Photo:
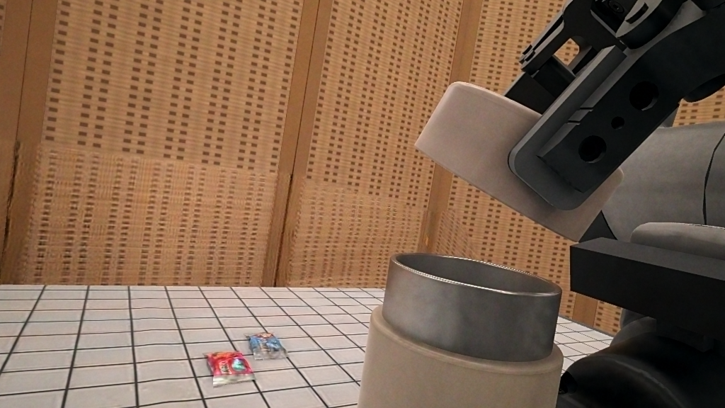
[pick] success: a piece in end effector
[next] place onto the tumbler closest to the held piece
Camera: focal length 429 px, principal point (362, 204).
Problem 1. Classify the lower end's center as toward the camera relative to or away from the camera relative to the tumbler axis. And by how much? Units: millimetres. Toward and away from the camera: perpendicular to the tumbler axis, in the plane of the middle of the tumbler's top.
Can't tell exactly from this view: probably between 2.0 mm away and 12.0 mm away. A closer look or another angle would help.
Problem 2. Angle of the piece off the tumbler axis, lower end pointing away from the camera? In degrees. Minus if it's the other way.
4.5
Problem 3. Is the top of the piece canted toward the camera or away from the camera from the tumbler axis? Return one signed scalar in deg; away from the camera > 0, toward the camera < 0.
-4.5
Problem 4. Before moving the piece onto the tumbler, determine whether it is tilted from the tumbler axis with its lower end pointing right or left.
left
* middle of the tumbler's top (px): (472, 269)
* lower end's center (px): (491, 191)
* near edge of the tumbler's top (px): (469, 285)
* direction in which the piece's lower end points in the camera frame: [-0.49, 0.85, 0.22]
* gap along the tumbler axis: 27.4 mm
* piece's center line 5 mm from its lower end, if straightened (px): (494, 177)
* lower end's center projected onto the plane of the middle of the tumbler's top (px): (479, 268)
